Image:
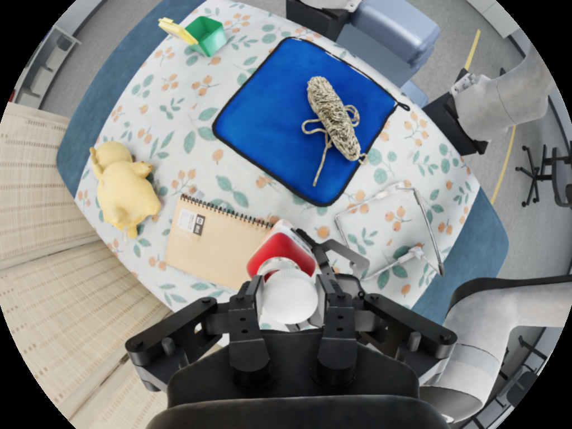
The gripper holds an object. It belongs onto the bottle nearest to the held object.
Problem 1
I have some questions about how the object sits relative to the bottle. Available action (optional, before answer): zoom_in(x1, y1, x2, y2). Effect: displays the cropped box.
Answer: zoom_in(240, 230, 340, 330)
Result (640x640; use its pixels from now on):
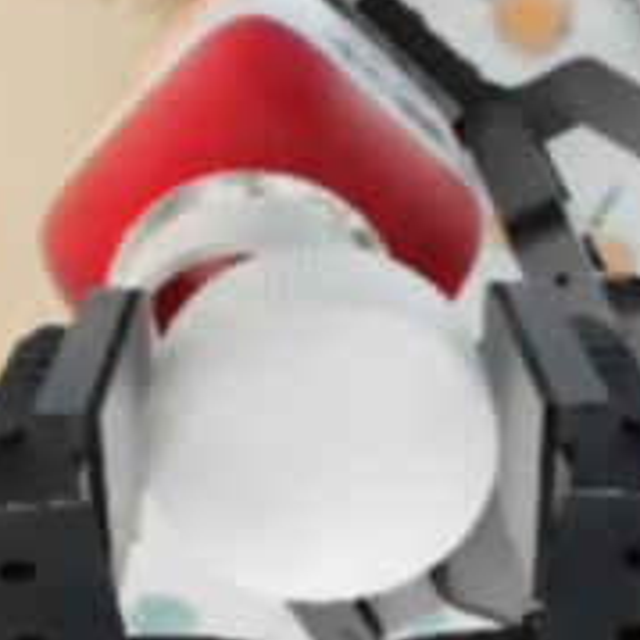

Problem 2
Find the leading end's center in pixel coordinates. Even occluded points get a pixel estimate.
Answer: (317, 398)

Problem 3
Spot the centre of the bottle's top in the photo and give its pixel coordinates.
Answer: (246, 364)

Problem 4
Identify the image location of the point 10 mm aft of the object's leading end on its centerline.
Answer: (318, 435)

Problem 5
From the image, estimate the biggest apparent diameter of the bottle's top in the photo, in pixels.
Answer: 267

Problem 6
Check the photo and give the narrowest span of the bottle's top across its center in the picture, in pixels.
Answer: 235

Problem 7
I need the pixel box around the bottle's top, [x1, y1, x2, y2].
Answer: [114, 242, 378, 477]

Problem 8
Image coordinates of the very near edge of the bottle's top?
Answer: (249, 239)

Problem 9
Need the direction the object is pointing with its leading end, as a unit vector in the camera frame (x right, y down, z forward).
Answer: [0.01, -0.07, 1.00]

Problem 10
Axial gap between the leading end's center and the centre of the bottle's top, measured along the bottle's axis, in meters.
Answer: 0.0037 m

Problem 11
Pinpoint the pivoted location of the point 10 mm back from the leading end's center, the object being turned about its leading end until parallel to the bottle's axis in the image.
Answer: (318, 435)

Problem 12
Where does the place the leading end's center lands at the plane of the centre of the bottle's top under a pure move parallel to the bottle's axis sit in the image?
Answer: (317, 385)

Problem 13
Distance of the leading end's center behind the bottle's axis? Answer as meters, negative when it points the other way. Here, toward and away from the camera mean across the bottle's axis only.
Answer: 0.0026

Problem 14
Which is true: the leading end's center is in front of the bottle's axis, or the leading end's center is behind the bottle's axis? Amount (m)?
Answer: 0.0026 m behind

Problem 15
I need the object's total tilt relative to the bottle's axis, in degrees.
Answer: 0.3
